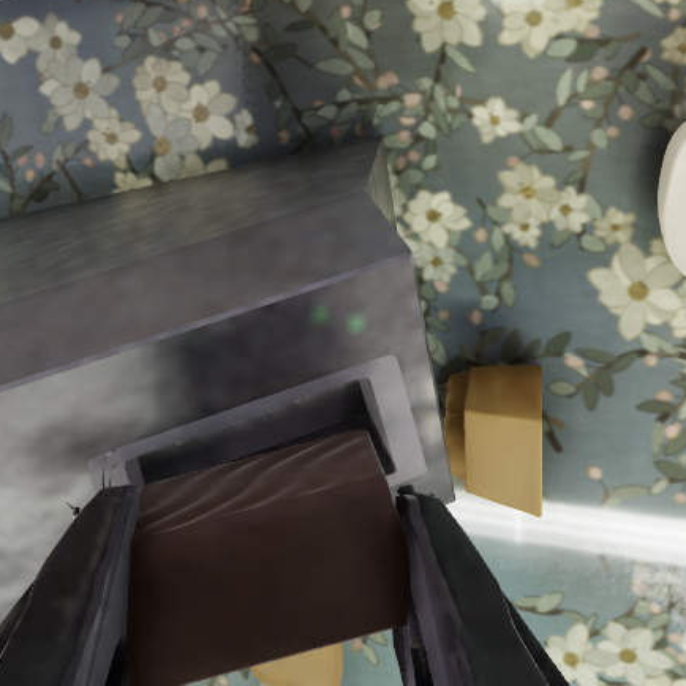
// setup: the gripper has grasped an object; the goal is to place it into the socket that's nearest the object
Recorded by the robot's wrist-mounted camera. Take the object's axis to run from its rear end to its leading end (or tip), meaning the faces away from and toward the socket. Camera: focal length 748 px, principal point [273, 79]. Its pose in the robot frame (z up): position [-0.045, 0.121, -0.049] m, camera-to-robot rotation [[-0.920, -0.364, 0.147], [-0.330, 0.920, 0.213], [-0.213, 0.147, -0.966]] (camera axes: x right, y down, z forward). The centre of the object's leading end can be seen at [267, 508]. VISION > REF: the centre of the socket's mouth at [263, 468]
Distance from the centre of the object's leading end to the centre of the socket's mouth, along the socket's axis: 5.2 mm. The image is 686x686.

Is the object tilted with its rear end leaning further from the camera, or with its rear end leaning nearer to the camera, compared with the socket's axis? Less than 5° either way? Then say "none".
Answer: nearer
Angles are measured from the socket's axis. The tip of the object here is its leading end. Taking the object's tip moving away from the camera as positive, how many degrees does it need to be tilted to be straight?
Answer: -28.9°
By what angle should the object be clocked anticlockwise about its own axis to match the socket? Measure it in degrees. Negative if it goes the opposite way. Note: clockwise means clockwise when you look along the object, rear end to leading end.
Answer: 1.7
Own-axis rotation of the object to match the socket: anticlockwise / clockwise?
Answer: anticlockwise
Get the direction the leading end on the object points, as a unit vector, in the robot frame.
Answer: [0.08, 0.36, -0.93]
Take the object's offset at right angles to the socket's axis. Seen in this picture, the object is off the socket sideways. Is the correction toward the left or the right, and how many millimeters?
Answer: Toward the right, 0.9 mm
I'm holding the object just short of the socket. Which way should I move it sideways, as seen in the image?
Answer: Right.
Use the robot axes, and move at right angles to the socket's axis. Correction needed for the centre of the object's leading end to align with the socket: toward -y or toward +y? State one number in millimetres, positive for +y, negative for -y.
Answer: -1.9
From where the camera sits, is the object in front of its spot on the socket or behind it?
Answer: behind
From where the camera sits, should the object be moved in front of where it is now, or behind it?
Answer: in front
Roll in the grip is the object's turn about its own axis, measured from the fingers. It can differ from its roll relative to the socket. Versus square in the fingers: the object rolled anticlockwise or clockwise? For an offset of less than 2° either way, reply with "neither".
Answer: anticlockwise
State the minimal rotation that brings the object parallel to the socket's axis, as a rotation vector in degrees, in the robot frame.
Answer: [-19, -20, -10]
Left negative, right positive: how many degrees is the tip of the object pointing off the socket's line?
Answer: 6.3°
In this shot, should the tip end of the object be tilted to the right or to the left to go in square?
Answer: It should be tilted to the left.
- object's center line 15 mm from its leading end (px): [265, 559]
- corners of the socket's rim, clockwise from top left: [116, 463], [376, 372], [396, 472], [153, 562]
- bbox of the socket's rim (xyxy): [116, 372, 396, 562]
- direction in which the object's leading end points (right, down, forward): [0.00, 0.16, 0.99]
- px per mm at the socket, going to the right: 7.0
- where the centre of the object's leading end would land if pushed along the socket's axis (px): [259, 478]
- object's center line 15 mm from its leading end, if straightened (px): [293, 611]
